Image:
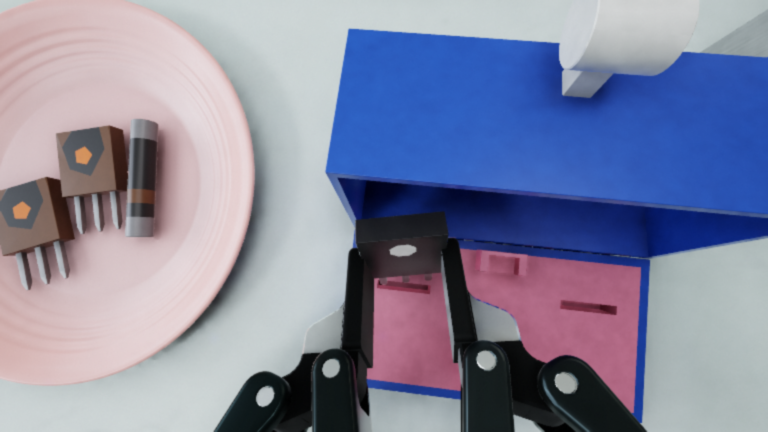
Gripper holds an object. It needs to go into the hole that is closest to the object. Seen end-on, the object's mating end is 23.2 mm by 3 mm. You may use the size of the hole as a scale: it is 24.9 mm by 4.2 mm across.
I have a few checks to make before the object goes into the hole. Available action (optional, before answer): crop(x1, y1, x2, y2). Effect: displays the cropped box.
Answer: crop(300, 190, 520, 410)
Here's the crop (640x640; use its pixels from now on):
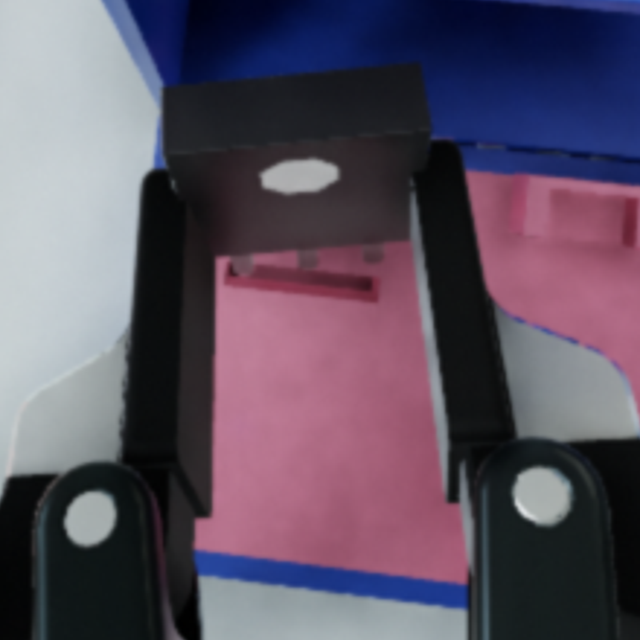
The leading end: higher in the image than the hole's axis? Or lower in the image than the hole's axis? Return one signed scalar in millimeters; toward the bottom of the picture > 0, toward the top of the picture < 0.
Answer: -3
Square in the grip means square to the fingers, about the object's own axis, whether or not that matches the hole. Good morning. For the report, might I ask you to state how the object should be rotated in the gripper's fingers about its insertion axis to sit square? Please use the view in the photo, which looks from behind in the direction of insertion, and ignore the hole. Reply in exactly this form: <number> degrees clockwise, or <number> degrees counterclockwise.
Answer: 2 degrees clockwise
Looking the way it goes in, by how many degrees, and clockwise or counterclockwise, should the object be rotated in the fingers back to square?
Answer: It should be rotated 2° clockwise back to square.
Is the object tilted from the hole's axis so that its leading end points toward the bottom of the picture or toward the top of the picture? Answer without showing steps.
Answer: down
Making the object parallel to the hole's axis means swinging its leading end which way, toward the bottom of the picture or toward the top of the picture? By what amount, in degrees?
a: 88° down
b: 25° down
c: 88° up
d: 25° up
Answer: d
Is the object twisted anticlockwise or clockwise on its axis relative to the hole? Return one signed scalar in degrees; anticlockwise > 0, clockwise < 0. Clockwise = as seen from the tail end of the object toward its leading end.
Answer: 11
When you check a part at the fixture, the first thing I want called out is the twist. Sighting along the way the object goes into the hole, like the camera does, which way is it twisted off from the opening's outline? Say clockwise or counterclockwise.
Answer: counterclockwise
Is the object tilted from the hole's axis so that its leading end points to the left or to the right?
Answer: right
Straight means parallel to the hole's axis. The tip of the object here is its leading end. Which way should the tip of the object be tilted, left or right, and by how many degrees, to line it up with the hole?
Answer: Left, 3 degrees
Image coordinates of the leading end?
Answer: [308, 267]
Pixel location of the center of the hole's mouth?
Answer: [301, 281]
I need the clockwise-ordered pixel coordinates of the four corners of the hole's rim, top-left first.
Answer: [226, 259], [380, 277], [377, 303], [223, 286]
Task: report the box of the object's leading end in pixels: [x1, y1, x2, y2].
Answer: [240, 255, 377, 278]
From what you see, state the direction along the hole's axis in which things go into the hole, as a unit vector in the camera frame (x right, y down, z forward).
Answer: [0.05, 0.08, 1.00]
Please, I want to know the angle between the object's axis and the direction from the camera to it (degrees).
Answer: 19°
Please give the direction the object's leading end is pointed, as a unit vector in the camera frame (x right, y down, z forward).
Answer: [0.09, 0.50, 0.86]
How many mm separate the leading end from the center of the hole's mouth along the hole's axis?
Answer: Can't tell exactly from nearly end-on: about 0 to 14 mm. A look from the side would help.
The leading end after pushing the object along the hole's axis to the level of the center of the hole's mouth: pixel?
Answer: [308, 265]
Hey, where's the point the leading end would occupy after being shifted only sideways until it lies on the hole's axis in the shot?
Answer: [301, 283]
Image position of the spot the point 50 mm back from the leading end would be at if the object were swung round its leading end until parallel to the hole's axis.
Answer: [315, 320]
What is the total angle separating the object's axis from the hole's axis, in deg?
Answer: 26°
